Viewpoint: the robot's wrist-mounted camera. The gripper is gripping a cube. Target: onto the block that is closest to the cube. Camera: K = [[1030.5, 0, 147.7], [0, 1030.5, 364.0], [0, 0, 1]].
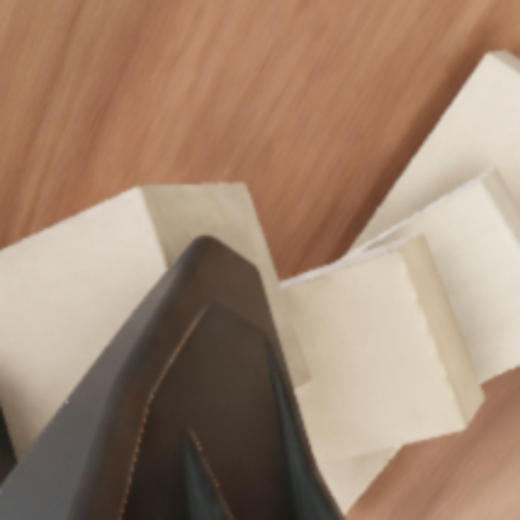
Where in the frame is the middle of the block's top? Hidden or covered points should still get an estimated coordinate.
x=345, y=366
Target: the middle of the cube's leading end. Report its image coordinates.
x=189, y=315
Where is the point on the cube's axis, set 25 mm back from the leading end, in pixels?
x=93, y=342
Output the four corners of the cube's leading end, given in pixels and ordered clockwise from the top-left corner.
x=76, y=255, x=246, y=181, x=315, y=382, x=138, y=435
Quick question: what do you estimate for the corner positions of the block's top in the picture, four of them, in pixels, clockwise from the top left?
x=232, y=306, x=398, y=247, x=468, y=431, x=298, y=472
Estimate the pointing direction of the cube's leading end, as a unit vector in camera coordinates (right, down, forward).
[0.50, -0.17, 0.85]
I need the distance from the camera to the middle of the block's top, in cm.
16.2 cm
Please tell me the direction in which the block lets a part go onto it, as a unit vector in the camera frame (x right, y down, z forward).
[0.47, -0.28, 0.83]
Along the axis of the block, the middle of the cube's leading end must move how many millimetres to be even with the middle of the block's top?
19.8 mm
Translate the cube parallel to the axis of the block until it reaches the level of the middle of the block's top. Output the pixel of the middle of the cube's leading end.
x=244, y=285
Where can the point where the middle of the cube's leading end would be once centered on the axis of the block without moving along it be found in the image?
x=300, y=406
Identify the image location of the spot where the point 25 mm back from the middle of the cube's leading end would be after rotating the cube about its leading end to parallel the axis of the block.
x=99, y=365
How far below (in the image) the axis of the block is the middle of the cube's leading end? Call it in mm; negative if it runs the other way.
-10.8
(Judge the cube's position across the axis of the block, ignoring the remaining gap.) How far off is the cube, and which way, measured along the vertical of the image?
10.8 mm toward the top
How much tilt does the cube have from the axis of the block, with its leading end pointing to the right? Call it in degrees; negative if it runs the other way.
+2.4
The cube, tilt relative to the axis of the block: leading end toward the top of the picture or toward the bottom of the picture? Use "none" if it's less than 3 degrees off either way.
down
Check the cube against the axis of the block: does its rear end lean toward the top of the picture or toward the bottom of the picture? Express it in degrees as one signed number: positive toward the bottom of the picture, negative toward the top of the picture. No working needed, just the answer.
-6.2
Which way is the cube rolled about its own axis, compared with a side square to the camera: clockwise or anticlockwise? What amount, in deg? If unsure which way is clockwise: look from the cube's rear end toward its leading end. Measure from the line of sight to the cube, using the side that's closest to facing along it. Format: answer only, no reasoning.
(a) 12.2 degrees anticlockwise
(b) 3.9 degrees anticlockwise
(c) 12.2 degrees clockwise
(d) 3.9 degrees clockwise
b
